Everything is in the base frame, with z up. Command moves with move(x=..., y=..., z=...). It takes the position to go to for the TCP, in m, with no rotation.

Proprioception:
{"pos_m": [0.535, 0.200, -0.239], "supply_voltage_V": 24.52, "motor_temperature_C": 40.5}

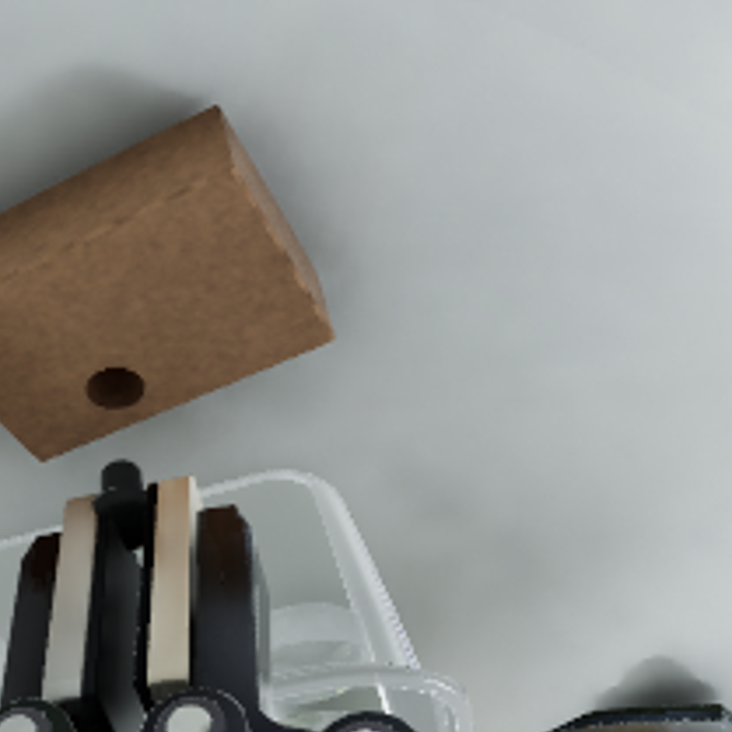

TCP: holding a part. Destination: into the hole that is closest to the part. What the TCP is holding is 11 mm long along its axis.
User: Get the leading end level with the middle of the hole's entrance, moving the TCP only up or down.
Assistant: move(x=0.535, y=0.200, z=-0.251)
